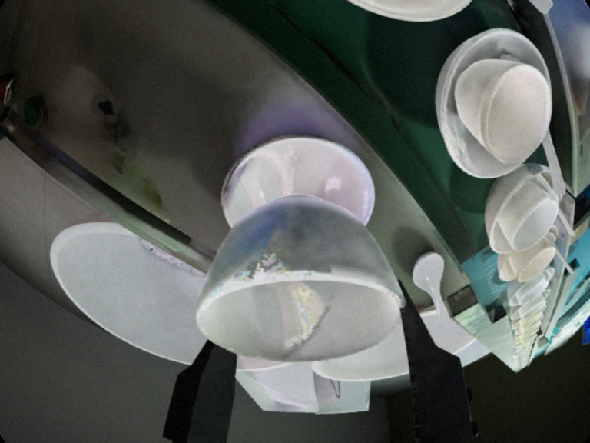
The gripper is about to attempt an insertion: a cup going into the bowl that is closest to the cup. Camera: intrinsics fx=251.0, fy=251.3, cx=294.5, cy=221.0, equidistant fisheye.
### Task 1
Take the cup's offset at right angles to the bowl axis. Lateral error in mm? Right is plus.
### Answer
-1 mm
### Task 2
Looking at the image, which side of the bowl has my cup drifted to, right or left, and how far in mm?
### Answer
Left, 1 mm
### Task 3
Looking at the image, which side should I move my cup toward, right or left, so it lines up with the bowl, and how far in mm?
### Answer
Right, 1 mm
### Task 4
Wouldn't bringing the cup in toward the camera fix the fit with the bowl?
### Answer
No
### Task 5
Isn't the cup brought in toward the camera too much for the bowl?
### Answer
Yes
